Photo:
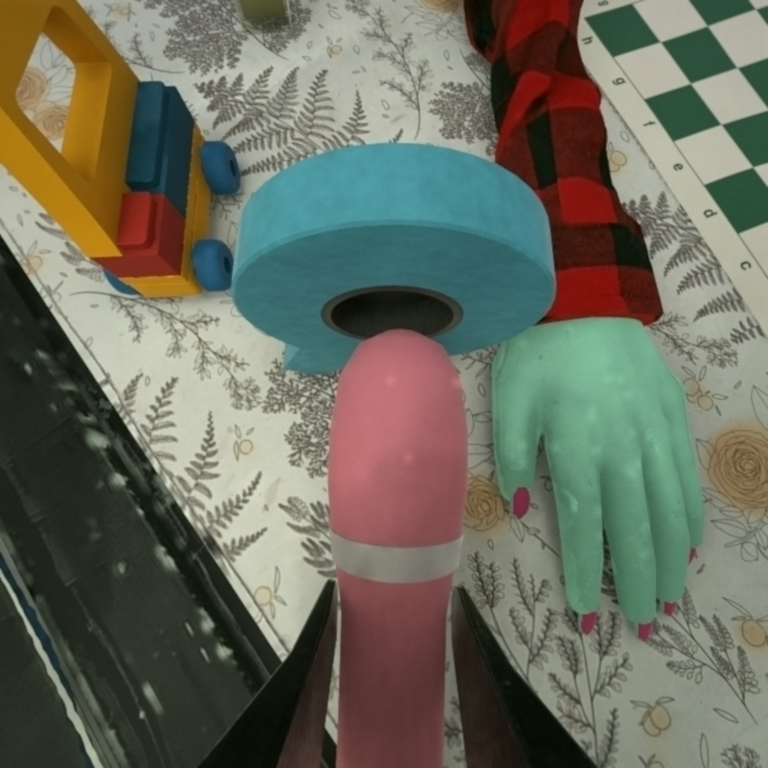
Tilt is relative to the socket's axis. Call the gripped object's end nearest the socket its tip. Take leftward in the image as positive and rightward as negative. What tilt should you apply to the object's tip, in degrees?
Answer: 2°

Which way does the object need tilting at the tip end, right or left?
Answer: Left

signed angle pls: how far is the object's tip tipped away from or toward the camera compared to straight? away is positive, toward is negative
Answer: -7°

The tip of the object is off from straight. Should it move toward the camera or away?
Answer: away

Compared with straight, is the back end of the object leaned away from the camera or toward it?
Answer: Away from the camera

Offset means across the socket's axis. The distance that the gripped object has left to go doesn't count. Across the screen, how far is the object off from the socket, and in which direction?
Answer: 3.2 mm to the right

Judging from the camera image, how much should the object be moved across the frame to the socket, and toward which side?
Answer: 3.2 mm toward the left

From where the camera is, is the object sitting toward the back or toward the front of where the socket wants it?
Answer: back

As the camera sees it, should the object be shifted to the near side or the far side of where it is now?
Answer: the near side

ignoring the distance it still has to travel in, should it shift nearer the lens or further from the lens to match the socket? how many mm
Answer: nearer the lens, 6.7 mm
